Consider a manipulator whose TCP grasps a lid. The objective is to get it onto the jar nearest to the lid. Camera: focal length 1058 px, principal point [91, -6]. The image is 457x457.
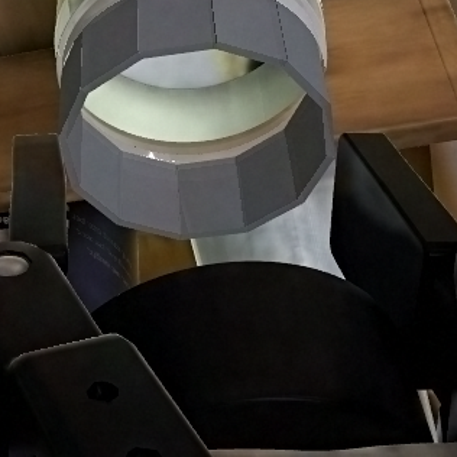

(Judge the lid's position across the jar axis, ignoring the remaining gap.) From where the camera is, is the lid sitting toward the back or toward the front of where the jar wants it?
back

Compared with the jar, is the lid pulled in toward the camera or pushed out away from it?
Pushed out

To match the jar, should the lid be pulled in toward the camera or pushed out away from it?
Pulled in

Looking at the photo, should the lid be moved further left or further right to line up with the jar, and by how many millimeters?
Further left, 0.8 mm

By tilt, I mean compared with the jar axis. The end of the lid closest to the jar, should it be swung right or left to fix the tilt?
It should be swung right.
